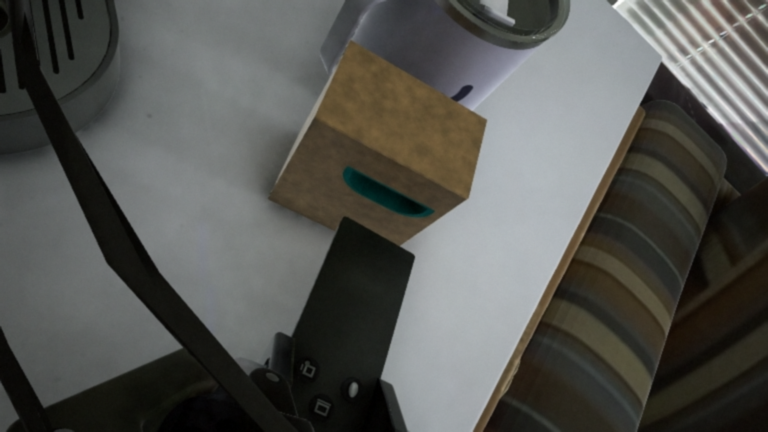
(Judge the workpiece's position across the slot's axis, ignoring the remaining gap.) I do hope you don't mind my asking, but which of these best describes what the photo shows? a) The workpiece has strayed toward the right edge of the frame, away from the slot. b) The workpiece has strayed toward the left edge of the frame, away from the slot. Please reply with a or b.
a
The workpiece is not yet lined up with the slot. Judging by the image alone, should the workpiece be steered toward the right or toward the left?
Toward the left
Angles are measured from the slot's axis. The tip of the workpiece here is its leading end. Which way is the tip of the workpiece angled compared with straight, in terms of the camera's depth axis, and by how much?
Away from the camera, 9°
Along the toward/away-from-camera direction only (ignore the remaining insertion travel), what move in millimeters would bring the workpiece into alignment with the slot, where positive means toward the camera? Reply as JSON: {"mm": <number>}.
{"mm": 11.1}
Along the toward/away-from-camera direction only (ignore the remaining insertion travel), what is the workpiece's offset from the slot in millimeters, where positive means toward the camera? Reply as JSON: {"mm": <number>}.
{"mm": -11.1}
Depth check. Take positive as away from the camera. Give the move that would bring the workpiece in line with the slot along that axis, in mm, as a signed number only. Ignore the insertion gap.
-11.1
